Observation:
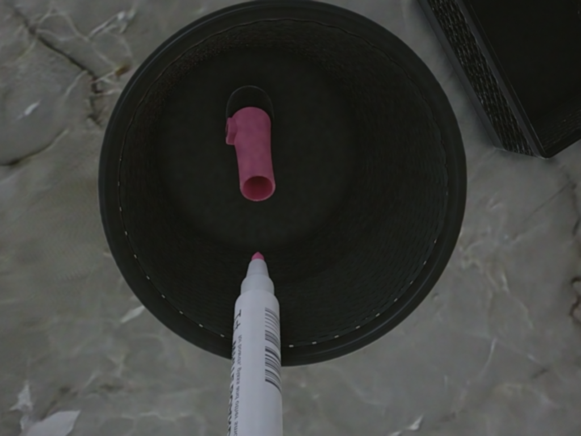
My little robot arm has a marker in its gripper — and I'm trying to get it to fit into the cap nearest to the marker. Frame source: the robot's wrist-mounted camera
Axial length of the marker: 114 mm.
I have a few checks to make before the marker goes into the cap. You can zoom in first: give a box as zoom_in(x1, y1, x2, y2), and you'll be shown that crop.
zoom_in(120, 100, 380, 360)
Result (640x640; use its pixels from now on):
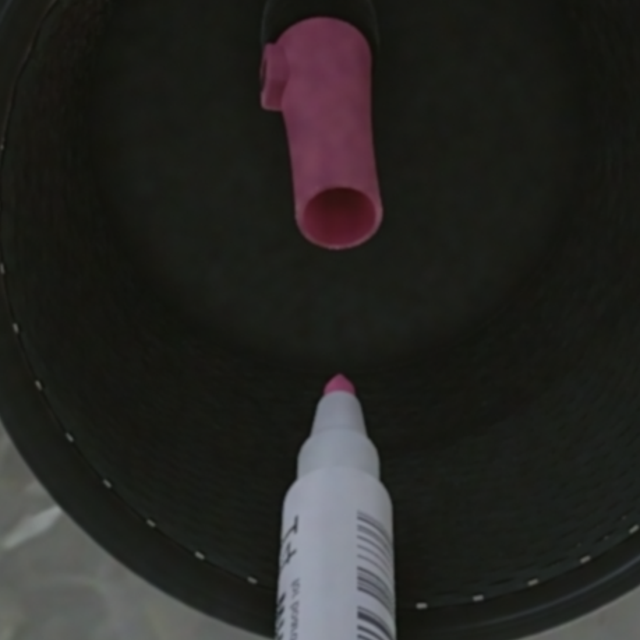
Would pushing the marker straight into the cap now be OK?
Not yet. Tilt the marker's tail end 3.7° right and 11.3° away from the camera, pivoting on its leading end. Move the marker 2.1 mm right. Then guide it straight in.
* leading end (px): [339, 377]
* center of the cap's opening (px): [339, 216]
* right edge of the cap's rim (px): [376, 212]
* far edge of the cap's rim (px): [342, 244]
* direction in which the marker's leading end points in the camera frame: [-0.03, -0.50, 0.87]
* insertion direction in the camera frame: [-0.11, -0.65, 0.75]
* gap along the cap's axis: 27.5 mm
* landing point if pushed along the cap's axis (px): [324, 226]
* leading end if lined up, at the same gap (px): [357, 366]
